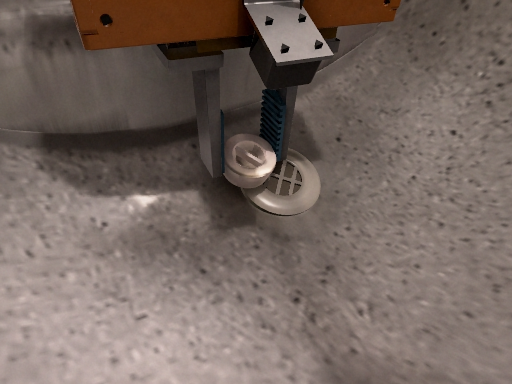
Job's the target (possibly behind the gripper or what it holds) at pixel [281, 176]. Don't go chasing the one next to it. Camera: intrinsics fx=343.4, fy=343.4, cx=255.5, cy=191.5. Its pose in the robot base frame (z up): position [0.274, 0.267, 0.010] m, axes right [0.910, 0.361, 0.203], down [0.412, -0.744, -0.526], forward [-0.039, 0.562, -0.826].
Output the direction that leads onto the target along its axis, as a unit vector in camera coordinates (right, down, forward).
[-0.20, 0.53, 0.83]
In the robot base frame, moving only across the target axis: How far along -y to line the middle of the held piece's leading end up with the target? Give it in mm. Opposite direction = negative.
-8
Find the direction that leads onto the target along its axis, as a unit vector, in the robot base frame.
[0.00, 0.00, -1.00]
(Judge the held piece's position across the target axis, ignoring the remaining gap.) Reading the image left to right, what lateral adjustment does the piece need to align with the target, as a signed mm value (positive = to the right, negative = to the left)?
+25 mm
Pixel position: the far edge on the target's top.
(291, 148)
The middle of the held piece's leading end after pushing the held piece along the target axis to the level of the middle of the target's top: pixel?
(244, 170)
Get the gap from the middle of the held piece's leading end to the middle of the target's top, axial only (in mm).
1 mm
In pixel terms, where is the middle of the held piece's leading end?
(245, 168)
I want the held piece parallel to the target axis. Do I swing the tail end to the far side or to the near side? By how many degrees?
far side, 1°
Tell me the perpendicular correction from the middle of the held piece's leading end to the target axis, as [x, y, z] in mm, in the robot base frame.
[24.5, 8.1, 0.0]
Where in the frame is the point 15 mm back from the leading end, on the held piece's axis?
(249, 155)
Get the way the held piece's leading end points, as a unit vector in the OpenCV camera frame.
[-0.20, 0.51, 0.84]
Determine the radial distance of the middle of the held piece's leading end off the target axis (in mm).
26 mm
